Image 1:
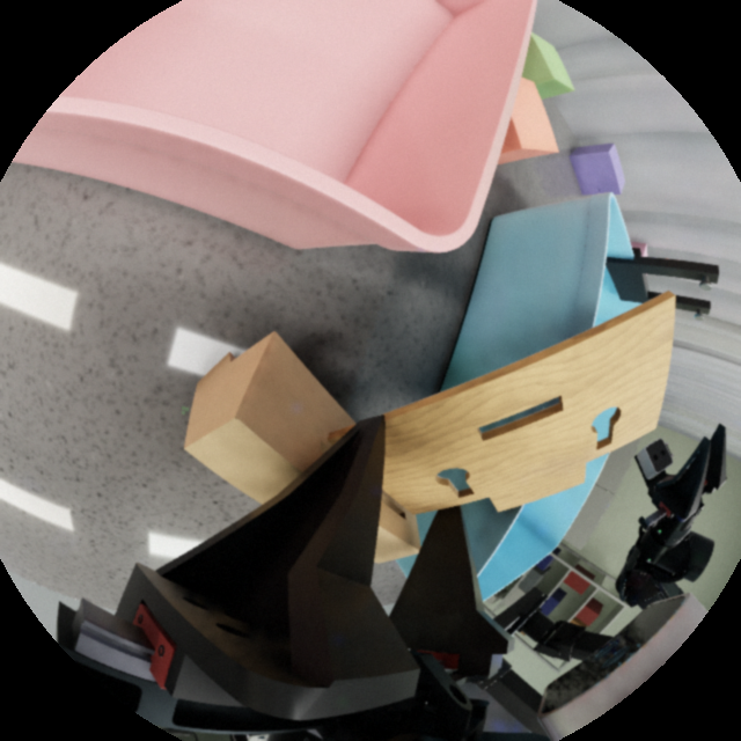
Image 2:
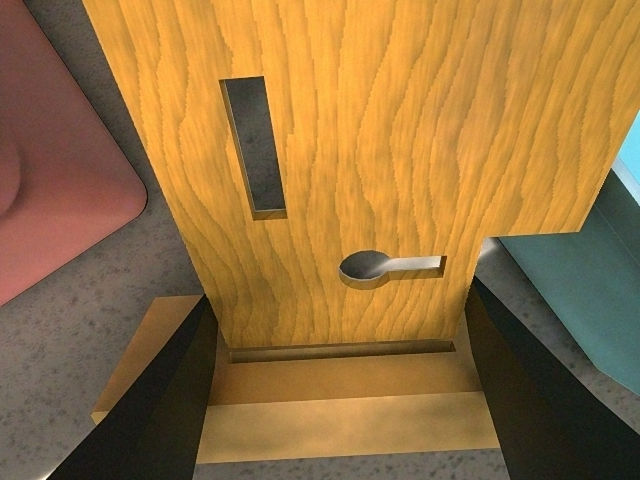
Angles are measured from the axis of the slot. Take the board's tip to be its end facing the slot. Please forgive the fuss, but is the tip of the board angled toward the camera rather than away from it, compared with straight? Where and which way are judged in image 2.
No

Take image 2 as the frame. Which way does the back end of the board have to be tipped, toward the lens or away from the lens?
Away from the lens

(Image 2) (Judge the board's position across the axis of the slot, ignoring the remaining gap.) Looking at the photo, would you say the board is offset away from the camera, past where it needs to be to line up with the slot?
Yes

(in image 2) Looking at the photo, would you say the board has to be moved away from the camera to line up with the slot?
No

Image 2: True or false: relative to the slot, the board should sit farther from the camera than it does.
False

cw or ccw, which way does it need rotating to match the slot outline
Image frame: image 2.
ccw

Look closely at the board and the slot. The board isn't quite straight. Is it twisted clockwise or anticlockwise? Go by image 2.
clockwise

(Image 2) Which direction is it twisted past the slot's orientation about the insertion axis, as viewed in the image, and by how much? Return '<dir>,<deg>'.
clockwise,2
